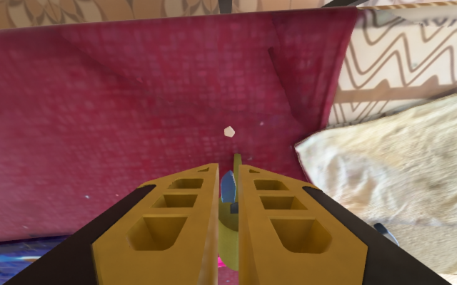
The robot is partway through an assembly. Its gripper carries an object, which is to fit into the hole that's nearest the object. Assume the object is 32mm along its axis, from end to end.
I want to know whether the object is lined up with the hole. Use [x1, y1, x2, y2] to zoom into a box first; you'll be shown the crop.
[180, 140, 280, 240]
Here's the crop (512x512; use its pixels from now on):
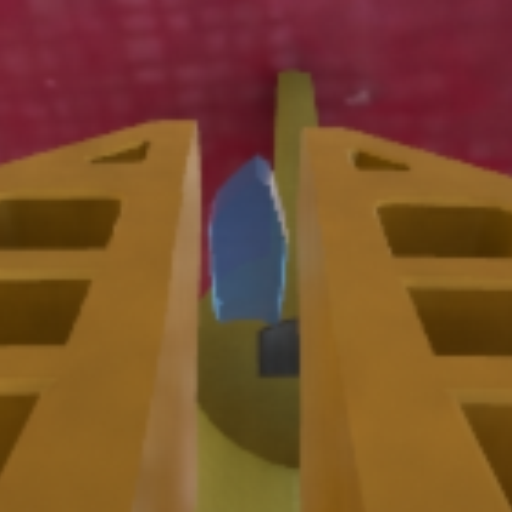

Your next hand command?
Tilt the object's rear end 17.7° further from the camera, pivoting on its leading end. Move the object 8 mm to the right. Then guide it straight in.

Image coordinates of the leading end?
(248, 312)

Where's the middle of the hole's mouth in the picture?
(314, 345)

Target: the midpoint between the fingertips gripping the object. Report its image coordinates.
(249, 180)

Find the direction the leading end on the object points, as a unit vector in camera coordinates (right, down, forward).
[-0.01, 0.70, 0.71]

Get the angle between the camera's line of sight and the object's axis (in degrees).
24.0

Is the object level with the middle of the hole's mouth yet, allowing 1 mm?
No

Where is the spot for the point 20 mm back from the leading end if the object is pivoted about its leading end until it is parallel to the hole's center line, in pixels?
(248, 187)

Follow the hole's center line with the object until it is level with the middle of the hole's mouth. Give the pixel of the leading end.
(248, 342)

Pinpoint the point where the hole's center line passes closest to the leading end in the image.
(315, 315)
